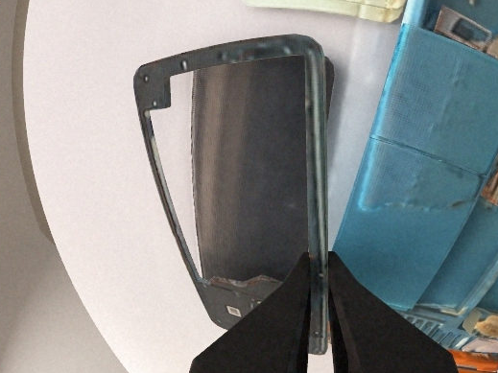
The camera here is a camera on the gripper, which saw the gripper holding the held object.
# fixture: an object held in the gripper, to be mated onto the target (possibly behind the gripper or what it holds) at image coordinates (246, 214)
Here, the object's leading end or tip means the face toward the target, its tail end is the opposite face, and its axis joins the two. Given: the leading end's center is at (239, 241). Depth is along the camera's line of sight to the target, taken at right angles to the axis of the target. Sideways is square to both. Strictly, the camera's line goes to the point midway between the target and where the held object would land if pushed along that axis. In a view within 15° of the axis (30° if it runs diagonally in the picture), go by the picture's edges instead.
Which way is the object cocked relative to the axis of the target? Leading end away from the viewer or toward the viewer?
Toward

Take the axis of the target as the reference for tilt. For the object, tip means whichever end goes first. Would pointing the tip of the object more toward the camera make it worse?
Yes

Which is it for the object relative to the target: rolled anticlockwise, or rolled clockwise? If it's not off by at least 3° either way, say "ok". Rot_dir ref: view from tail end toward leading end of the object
Anticlockwise

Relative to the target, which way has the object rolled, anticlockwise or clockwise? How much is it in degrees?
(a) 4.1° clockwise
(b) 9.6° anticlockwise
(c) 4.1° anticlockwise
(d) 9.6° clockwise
b

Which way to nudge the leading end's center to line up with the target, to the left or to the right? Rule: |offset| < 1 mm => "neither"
Left

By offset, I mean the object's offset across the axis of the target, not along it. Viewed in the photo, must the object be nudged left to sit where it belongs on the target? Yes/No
Yes

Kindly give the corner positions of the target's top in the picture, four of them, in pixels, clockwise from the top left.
(192, 48), (344, 56), (295, 329), (204, 295)

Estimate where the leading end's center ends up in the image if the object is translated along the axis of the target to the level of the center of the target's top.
(255, 222)

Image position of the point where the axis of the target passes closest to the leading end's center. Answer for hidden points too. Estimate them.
(229, 232)
